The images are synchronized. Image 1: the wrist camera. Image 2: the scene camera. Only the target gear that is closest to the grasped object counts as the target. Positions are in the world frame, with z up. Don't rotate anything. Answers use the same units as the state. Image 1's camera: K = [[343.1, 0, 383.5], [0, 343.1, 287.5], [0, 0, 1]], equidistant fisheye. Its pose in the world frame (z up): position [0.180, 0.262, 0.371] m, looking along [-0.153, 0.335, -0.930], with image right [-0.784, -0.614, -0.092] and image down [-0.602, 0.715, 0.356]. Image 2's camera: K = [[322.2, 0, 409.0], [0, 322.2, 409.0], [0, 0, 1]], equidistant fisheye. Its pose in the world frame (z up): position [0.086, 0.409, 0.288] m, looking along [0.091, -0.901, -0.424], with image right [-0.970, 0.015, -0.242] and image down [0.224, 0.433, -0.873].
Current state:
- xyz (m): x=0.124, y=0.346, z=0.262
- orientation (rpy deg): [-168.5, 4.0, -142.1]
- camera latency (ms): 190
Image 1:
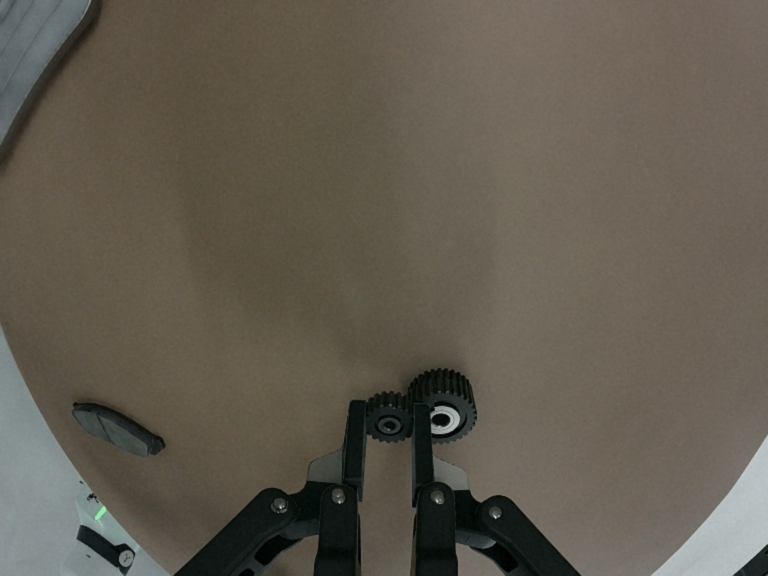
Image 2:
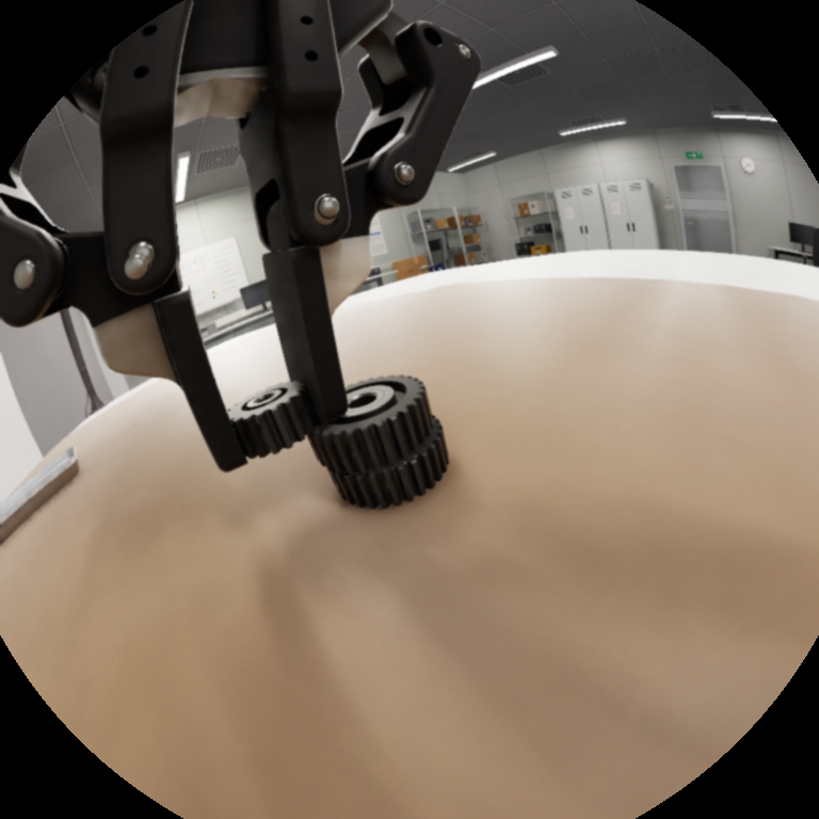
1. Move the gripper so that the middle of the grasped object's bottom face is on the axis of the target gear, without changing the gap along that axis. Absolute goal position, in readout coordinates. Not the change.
x=0.103, y=0.337, z=0.262
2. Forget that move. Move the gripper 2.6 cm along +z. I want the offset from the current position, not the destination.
x=0.000, y=0.000, z=0.026
